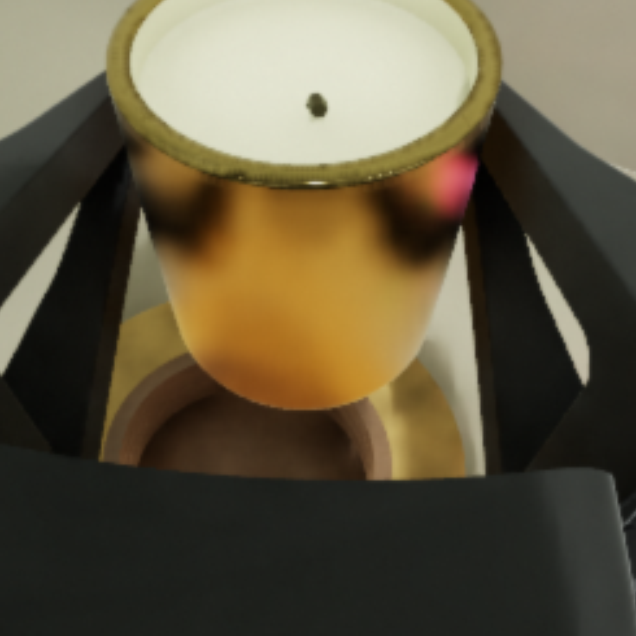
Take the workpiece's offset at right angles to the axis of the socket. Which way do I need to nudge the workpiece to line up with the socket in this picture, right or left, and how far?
Left, 12 mm

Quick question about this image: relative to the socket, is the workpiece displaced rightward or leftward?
It's displaced rightward.

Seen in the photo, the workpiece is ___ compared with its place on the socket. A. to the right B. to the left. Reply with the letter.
A

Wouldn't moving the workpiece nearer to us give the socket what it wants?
Yes
